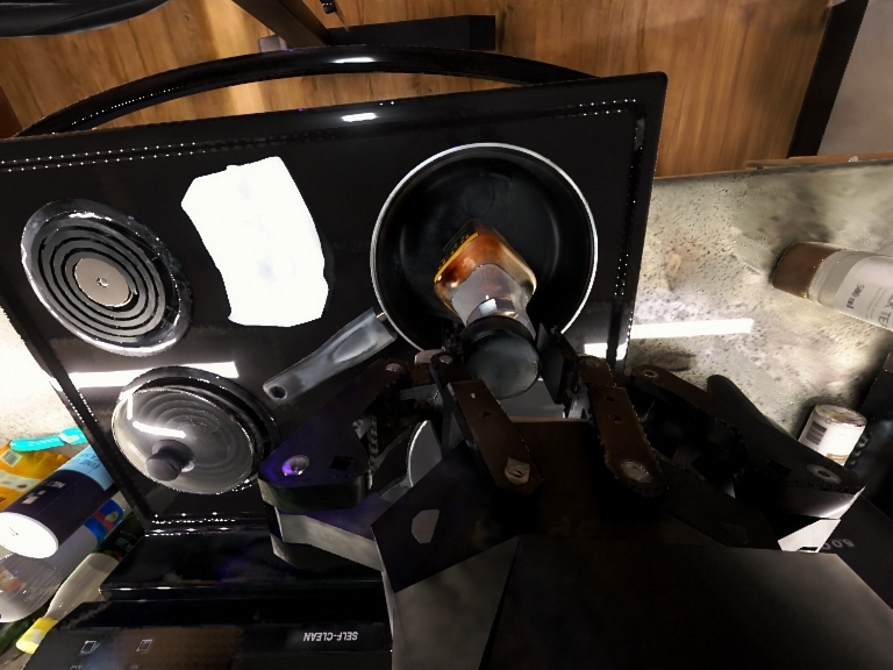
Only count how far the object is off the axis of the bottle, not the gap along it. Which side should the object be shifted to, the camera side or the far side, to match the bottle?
The camera side, 2 mm.

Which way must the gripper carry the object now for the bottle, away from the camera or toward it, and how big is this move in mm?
Toward the camera, 2 mm.

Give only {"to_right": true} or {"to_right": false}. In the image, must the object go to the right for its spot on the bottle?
{"to_right": true}

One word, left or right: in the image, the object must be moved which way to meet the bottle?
right

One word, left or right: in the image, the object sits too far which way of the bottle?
left
